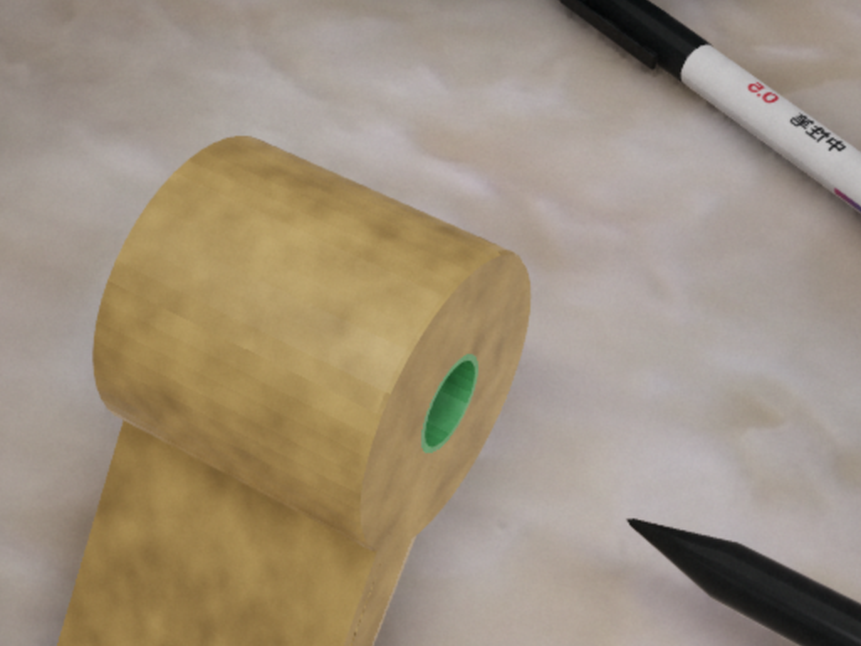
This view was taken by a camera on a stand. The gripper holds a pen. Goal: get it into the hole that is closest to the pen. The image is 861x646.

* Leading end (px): [626, 519]
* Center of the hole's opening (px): [450, 403]
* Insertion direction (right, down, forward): [-0.86, -0.38, 0.34]
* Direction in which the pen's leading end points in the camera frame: [-0.79, -0.36, 0.48]
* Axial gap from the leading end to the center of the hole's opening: 28 mm
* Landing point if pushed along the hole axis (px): [453, 434]
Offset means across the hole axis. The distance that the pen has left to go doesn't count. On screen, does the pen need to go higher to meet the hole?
Yes
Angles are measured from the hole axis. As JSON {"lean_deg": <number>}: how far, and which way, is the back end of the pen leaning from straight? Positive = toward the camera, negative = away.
{"lean_deg": 9}
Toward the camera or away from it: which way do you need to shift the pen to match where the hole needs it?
Toward
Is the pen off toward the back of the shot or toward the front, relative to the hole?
Toward the back
